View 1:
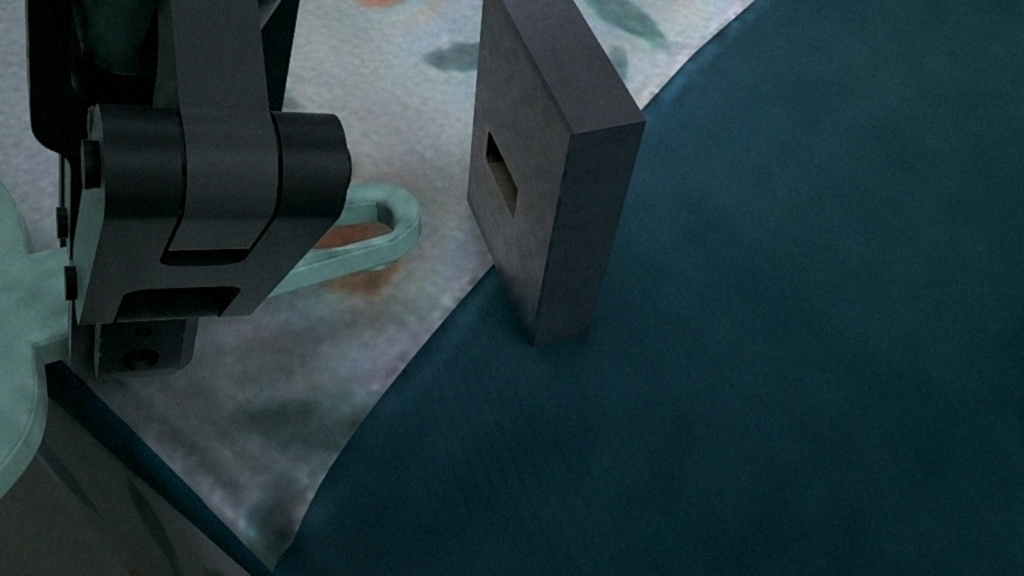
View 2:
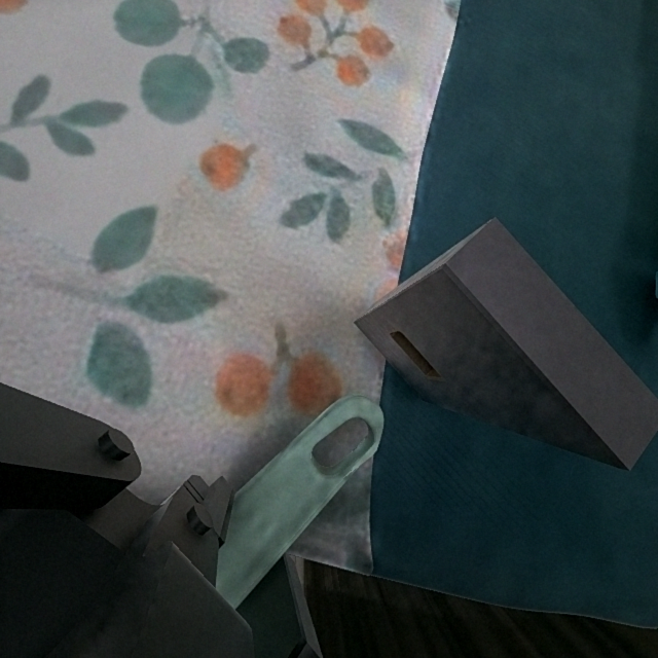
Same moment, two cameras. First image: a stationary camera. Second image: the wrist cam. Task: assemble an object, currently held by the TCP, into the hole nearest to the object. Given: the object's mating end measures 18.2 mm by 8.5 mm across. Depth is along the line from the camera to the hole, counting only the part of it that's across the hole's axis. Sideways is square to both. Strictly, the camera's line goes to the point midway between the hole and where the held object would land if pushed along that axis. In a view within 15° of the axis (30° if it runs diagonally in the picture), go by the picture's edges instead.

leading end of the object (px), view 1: x=419, y=212
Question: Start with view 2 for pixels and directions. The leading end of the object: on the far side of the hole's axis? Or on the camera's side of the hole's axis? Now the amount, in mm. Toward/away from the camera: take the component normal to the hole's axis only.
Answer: far side, 4.5 mm
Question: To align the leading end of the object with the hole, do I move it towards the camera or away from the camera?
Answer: towards
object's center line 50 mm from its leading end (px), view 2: x=257, y=521
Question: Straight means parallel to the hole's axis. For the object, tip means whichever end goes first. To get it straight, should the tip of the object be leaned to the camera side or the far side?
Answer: Lean it 1.5° to the far side.
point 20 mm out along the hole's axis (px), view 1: x=414, y=190
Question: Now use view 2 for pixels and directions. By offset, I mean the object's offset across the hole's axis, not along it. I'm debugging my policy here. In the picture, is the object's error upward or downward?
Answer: Downward
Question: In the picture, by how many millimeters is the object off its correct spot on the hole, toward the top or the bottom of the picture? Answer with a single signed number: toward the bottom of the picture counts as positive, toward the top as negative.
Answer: +2.1 mm
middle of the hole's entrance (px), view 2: x=413, y=354
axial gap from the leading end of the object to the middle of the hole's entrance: 19.7 mm
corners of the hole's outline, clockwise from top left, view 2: x=388, y=333, x=400, y=330, x=442, y=377, x=425, y=375
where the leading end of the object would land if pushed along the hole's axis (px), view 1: x=504, y=195
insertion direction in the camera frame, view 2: [0.74, -0.65, 0.17]
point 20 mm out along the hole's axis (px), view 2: x=370, y=396
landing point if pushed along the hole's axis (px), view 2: x=415, y=361
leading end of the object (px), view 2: x=375, y=402
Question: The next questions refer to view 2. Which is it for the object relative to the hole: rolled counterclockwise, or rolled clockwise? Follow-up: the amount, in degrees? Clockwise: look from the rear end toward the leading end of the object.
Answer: counterclockwise, 0.6 degrees
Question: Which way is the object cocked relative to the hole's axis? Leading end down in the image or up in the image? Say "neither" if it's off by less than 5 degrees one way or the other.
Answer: neither
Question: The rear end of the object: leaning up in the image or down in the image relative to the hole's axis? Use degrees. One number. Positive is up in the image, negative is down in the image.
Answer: -0.2
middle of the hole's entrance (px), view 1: x=501, y=173
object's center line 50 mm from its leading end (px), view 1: x=185, y=266
